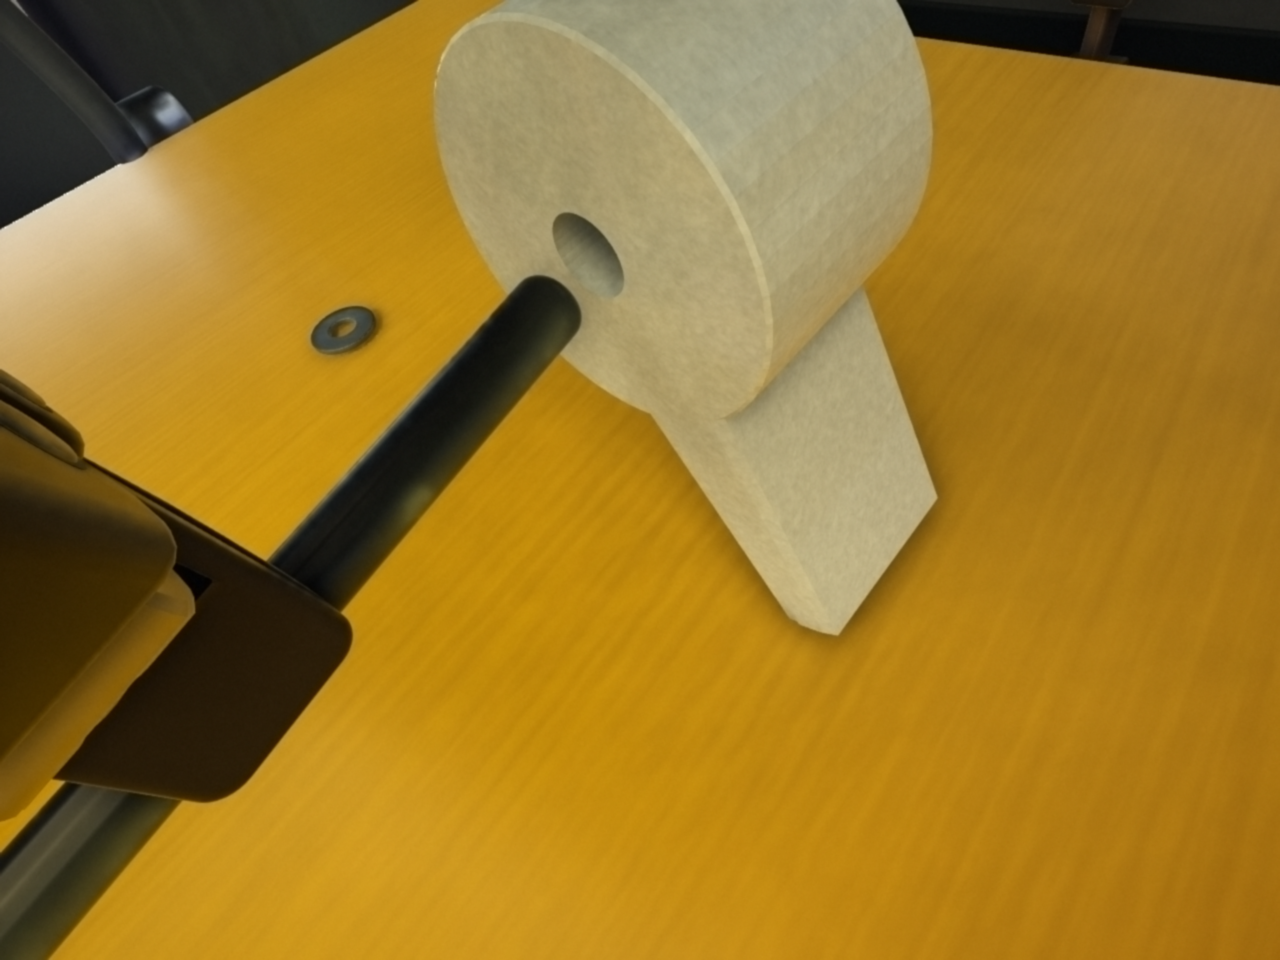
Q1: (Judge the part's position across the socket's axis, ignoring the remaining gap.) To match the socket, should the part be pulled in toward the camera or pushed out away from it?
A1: Pulled in

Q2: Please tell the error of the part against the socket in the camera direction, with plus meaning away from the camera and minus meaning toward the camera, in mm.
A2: +2.5 mm

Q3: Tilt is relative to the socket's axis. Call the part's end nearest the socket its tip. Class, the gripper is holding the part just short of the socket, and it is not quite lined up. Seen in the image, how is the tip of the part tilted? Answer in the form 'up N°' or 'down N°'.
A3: up 8°

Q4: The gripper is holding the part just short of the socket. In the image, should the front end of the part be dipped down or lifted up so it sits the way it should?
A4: down

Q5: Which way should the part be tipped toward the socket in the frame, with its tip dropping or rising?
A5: dropping

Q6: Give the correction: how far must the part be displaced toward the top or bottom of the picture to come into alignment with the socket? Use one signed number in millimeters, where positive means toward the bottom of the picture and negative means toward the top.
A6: -1.5 mm

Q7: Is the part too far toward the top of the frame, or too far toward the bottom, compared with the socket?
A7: Too far toward the bottom
